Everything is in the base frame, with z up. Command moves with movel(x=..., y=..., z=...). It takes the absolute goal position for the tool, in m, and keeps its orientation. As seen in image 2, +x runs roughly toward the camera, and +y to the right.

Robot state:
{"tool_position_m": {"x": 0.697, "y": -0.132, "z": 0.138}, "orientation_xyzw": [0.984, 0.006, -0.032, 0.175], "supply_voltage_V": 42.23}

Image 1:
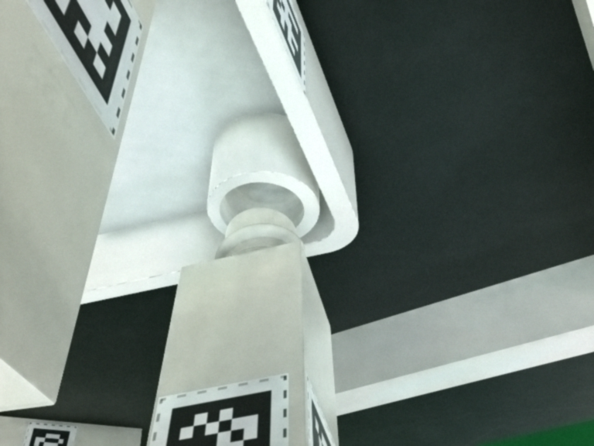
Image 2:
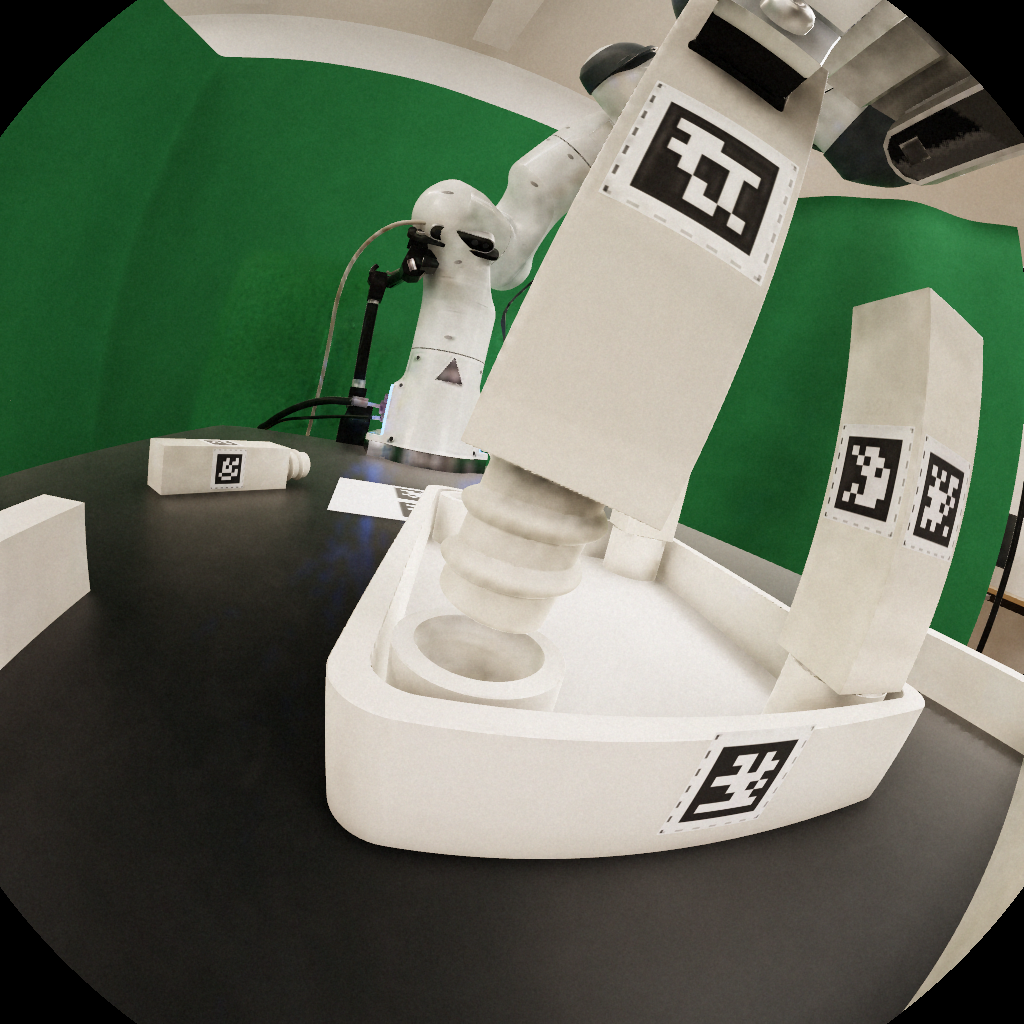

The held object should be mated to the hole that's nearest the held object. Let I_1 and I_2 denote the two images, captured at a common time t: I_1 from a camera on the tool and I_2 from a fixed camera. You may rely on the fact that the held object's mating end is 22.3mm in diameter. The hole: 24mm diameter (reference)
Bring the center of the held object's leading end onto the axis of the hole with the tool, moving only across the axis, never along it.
movel(x=0.697, y=-0.132, z=0.138)
